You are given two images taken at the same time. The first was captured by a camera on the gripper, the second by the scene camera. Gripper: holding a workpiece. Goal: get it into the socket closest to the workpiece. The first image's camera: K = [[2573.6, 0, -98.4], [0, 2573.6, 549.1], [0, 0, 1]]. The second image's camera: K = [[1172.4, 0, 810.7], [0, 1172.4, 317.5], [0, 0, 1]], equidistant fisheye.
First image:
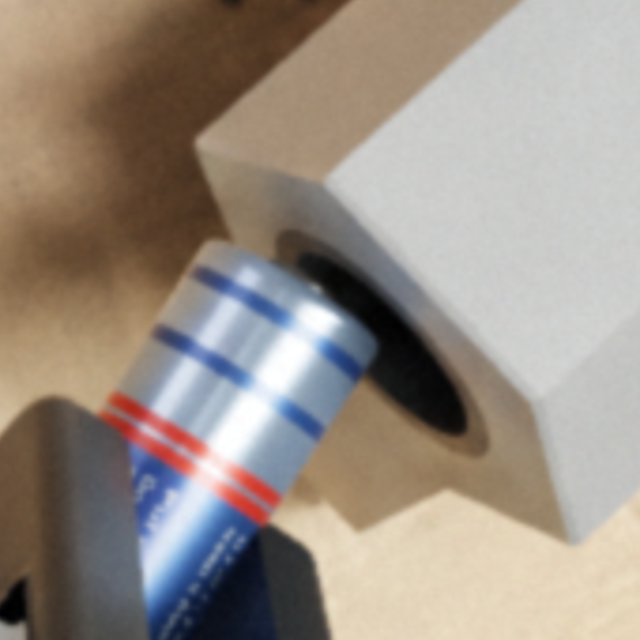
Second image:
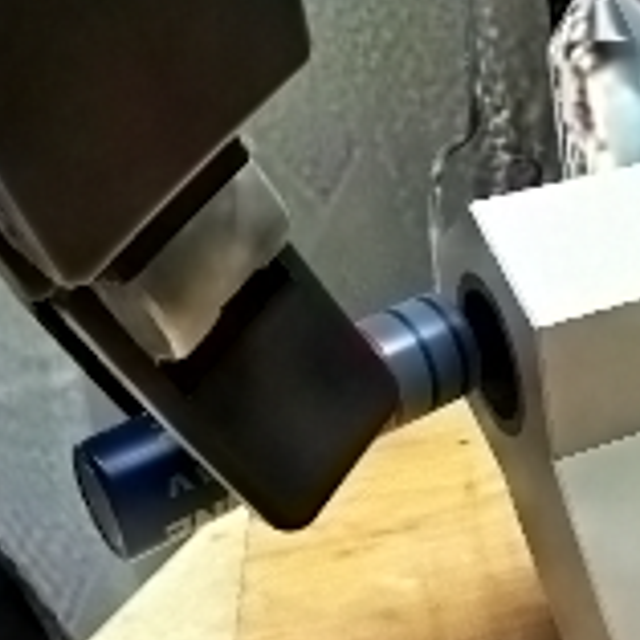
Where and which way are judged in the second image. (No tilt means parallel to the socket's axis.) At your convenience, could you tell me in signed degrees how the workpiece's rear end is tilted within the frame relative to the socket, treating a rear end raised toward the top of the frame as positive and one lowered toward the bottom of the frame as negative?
-7°
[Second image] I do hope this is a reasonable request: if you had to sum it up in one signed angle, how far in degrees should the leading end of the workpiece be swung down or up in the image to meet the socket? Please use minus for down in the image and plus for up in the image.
-7°
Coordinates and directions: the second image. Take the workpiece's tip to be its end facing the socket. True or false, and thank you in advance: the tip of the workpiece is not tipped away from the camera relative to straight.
False
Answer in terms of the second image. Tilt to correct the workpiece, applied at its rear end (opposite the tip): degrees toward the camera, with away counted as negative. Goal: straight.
-16°
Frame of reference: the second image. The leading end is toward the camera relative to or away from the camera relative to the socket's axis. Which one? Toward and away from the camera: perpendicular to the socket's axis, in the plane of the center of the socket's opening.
Away
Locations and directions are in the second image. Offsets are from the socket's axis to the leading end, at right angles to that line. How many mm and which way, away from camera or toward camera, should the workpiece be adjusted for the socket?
7.1 mm toward the camera.
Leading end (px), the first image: (304, 275)
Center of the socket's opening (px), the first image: (380, 344)
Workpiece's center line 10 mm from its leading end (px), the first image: (224, 400)
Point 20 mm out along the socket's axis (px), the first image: (167, 538)
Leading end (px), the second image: (456, 339)
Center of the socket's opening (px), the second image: (488, 354)
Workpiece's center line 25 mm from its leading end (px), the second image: (290, 415)
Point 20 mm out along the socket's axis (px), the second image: (333, 401)
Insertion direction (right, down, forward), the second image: [0.80, -0.26, 0.54]
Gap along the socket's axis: 1.5 mm
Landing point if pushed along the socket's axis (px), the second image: (467, 336)
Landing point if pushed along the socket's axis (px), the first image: (320, 261)
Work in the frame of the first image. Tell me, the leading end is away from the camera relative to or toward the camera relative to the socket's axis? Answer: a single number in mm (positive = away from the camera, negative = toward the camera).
-3.1
